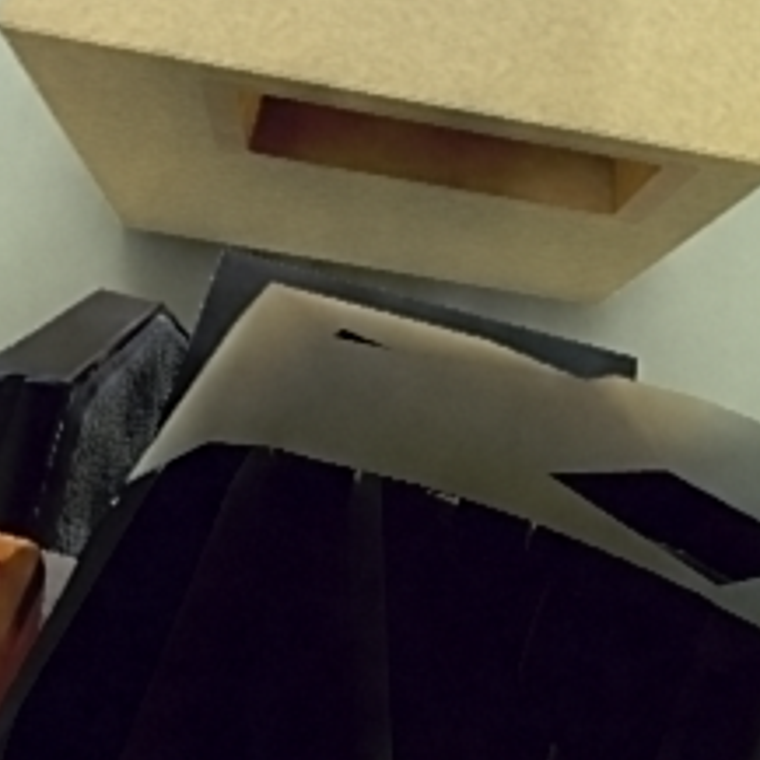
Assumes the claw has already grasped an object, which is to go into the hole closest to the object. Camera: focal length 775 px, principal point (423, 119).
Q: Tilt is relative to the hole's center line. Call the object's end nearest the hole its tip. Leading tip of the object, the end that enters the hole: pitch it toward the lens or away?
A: Toward the lens
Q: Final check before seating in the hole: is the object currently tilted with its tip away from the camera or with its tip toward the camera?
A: It is tilted with its tip 4° away from the camera.
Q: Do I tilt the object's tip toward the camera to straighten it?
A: Yes.
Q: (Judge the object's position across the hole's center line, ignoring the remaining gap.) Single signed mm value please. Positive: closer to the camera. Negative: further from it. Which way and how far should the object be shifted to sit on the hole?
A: 9.3
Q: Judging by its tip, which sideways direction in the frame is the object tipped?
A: Right
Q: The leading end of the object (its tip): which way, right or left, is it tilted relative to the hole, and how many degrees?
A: Right, 4°
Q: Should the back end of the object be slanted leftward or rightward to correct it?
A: It should be slanted rightward.
